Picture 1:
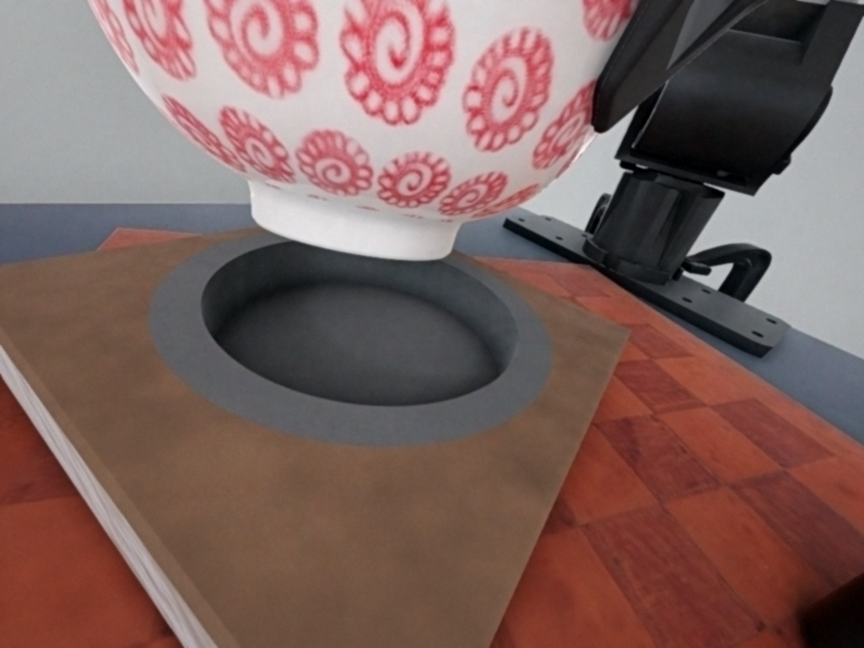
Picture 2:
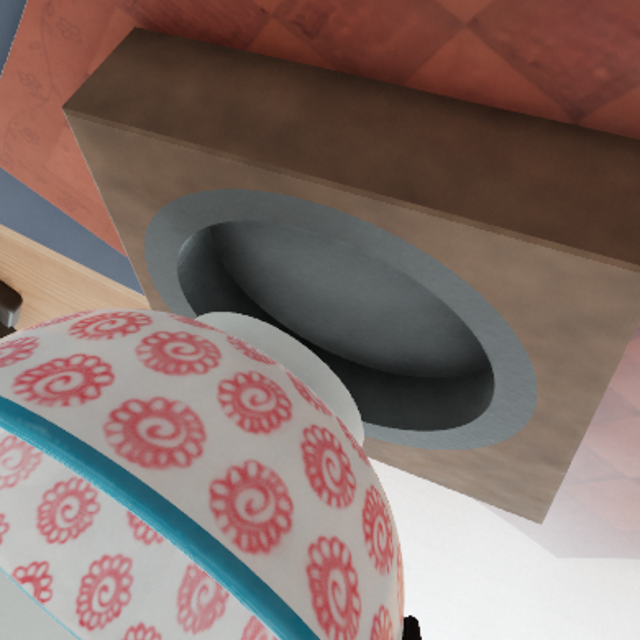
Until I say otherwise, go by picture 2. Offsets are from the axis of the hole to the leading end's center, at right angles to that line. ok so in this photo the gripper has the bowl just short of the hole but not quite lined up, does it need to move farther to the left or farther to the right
farther to the right

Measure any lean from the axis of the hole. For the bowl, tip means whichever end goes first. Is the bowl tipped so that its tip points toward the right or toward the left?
Its tip points toward the right.

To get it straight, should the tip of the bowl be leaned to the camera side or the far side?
Lean it 7° to the camera side.

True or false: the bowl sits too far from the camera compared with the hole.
True

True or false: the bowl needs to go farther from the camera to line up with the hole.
False

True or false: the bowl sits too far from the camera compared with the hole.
True
